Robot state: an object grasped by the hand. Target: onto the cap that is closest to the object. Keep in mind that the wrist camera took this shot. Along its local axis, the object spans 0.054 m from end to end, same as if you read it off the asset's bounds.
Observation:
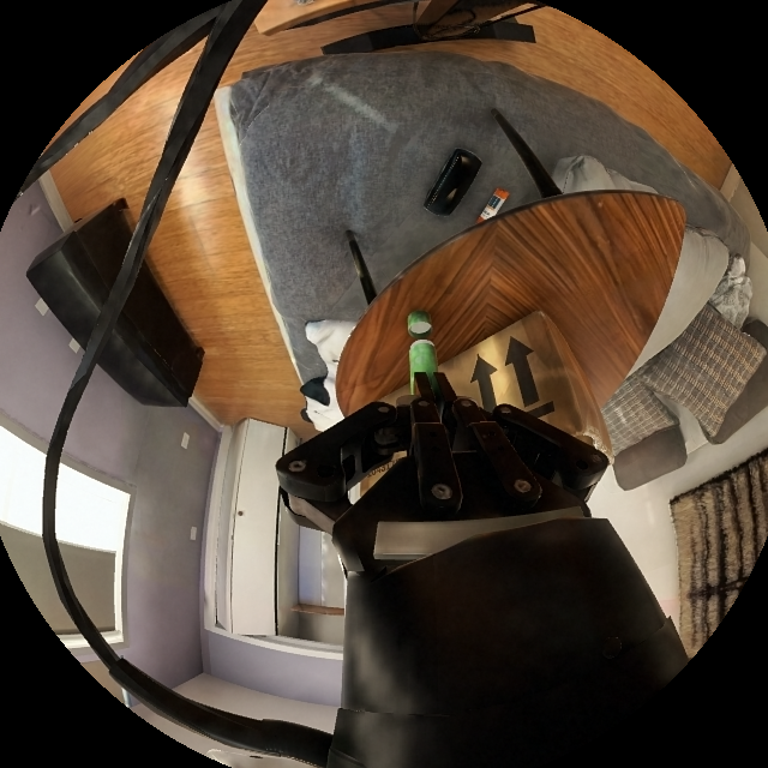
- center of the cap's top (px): (420, 326)
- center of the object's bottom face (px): (422, 346)
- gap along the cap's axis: 27 mm
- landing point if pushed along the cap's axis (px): (419, 319)
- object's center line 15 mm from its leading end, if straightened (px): (424, 363)
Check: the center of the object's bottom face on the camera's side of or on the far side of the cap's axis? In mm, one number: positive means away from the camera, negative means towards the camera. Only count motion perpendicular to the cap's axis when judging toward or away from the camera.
-8
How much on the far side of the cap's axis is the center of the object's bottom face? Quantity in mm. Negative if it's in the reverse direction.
-8
